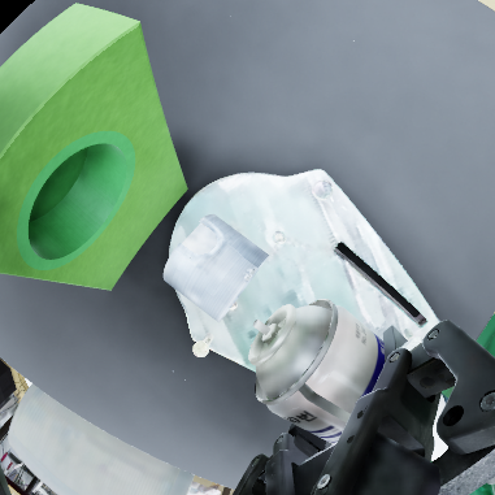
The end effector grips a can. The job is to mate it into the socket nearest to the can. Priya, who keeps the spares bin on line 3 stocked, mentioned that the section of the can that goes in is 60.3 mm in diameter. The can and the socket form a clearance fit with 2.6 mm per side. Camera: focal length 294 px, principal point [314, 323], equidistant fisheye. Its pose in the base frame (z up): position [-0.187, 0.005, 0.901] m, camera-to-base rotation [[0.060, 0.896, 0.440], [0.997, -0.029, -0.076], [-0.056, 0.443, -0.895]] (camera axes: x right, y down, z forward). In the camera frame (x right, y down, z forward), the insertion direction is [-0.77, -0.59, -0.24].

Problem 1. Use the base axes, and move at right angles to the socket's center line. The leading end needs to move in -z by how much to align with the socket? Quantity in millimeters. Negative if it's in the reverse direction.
-3

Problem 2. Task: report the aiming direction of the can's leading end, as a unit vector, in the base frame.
[-0.71, -0.69, 0.12]

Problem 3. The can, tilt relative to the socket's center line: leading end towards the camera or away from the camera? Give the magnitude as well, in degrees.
7.3 degrees towards

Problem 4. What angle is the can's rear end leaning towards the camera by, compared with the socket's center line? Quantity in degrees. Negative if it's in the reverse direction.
-7.3

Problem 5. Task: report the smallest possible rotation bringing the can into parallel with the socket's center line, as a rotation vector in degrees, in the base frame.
[5, -5, 3]

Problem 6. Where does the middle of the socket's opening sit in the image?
[80, 203]

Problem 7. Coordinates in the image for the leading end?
[254, 322]

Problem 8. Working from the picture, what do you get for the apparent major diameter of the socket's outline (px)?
134

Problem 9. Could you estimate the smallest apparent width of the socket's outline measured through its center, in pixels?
71

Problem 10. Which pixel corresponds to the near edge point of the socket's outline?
[48, 177]

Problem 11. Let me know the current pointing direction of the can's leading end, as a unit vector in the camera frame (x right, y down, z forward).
[-0.74, -0.57, -0.36]

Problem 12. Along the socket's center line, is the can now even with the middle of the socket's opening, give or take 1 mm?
No

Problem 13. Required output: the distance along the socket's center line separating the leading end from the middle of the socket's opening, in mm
108

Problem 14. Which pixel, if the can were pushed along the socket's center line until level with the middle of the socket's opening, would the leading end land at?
[88, 192]

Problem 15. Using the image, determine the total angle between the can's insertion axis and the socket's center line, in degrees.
7.3
